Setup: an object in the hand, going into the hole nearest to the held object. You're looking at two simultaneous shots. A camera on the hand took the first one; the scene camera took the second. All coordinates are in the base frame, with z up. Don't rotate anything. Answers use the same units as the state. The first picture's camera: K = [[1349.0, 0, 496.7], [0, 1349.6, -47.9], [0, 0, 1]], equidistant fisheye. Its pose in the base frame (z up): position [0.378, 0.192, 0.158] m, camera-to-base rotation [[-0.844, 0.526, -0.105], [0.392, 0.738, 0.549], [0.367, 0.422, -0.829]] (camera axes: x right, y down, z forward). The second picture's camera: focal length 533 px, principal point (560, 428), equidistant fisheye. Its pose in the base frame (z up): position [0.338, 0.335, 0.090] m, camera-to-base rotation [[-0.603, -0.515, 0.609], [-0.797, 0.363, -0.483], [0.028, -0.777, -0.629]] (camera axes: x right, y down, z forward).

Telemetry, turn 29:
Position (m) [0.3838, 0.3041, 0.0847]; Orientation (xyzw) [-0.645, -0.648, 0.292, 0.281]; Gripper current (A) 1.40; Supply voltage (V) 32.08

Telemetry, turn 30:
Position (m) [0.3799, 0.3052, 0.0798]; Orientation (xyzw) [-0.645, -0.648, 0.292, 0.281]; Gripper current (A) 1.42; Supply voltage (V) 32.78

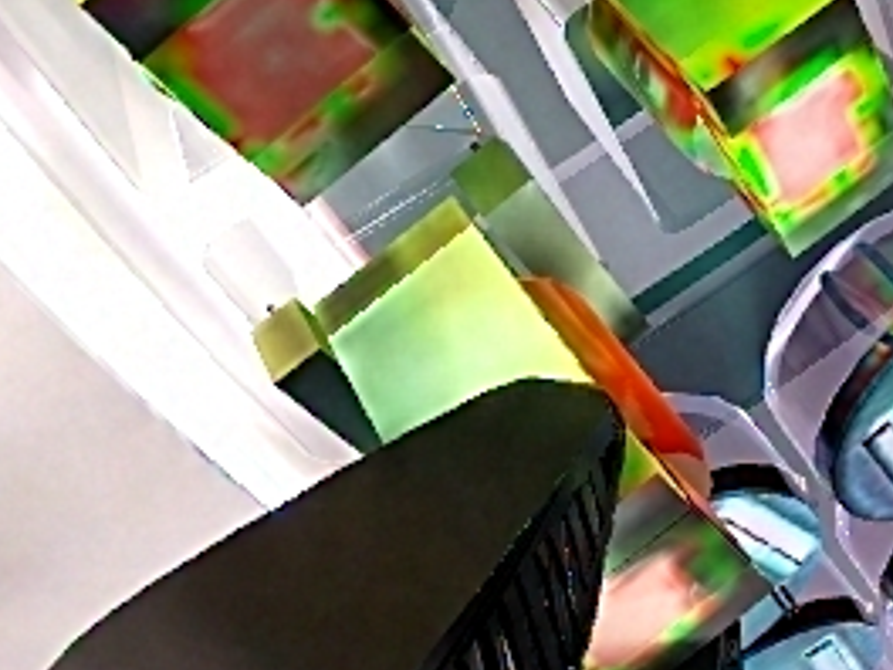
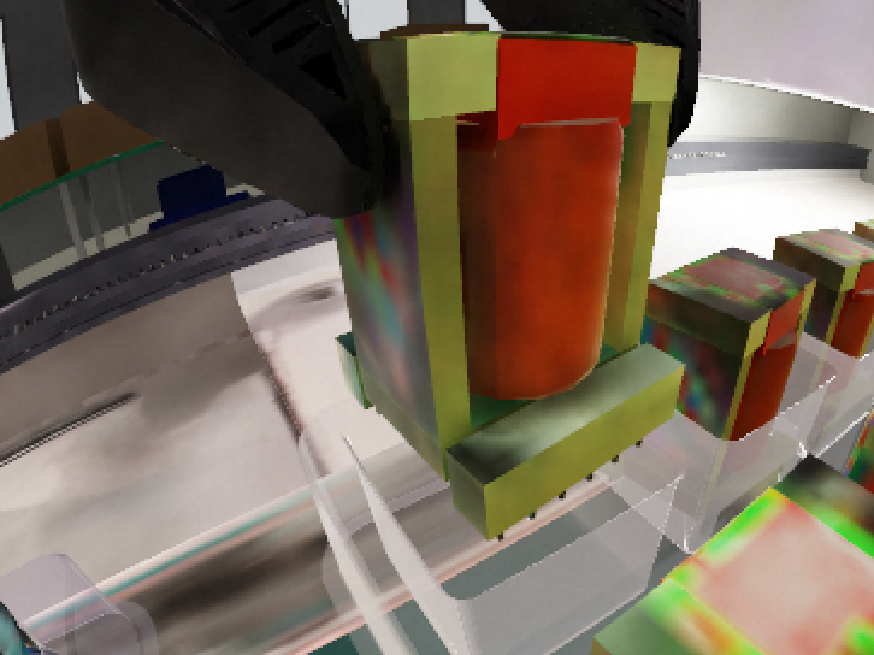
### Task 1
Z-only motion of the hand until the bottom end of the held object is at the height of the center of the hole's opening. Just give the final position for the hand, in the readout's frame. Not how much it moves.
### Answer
[0.3799, 0.3052, 0.0764]
